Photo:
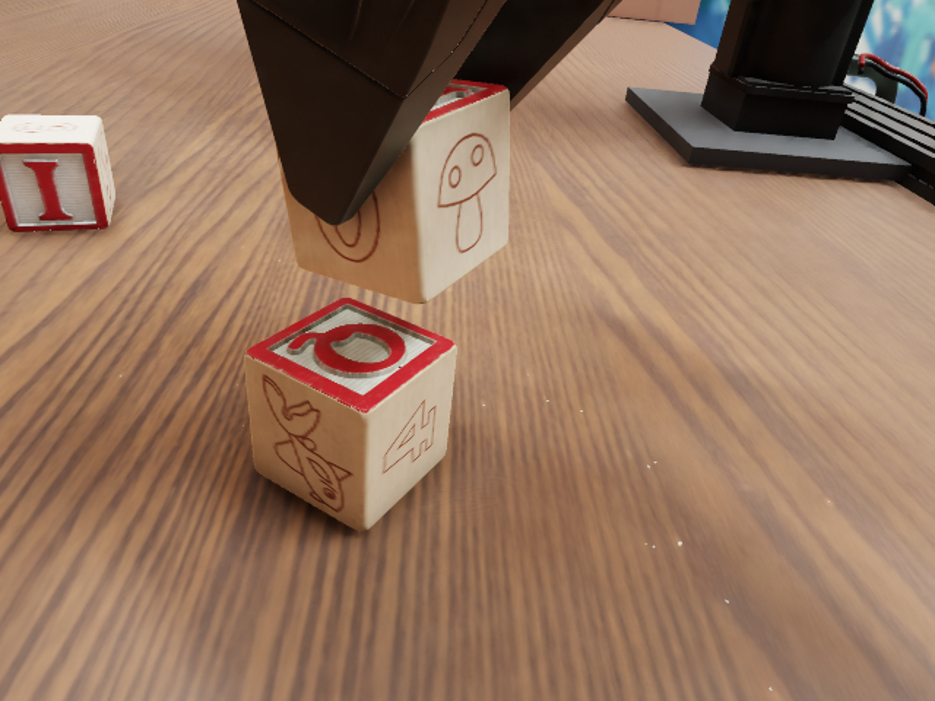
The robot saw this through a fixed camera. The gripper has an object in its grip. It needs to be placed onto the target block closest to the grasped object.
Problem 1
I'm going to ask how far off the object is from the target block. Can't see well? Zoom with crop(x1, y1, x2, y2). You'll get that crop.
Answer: crop(130, 60, 630, 560)
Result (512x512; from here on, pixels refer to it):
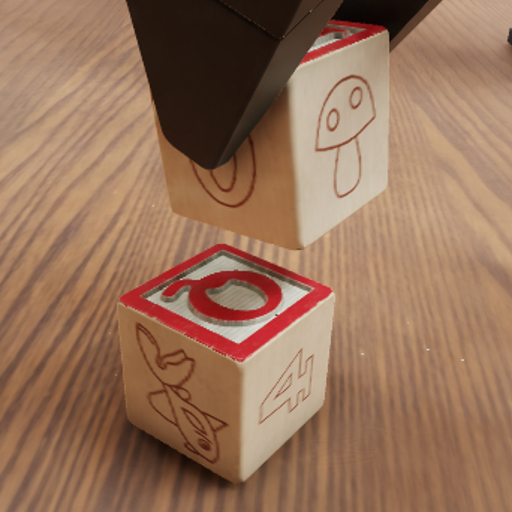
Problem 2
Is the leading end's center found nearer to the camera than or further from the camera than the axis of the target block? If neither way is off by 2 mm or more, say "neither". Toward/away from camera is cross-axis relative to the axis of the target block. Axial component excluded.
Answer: Further
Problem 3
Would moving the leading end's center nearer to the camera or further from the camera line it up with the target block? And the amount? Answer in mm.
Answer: 8.5 mm nearer
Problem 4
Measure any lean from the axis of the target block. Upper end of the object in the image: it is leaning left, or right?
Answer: left
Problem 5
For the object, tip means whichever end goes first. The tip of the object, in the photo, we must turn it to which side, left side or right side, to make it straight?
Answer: left
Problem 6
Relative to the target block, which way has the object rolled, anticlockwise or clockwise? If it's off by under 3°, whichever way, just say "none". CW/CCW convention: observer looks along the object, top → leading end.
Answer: none
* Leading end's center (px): [282, 200]
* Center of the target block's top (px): [229, 293]
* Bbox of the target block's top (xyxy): [111, 239, 339, 364]
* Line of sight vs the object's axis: 65°
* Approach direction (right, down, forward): [-0.10, 0.84, 0.54]
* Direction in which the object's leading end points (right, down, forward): [0.02, 0.83, 0.55]
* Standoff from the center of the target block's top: 15.9 mm
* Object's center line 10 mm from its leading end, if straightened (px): [284, 150]
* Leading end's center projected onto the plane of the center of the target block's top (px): [278, 272]
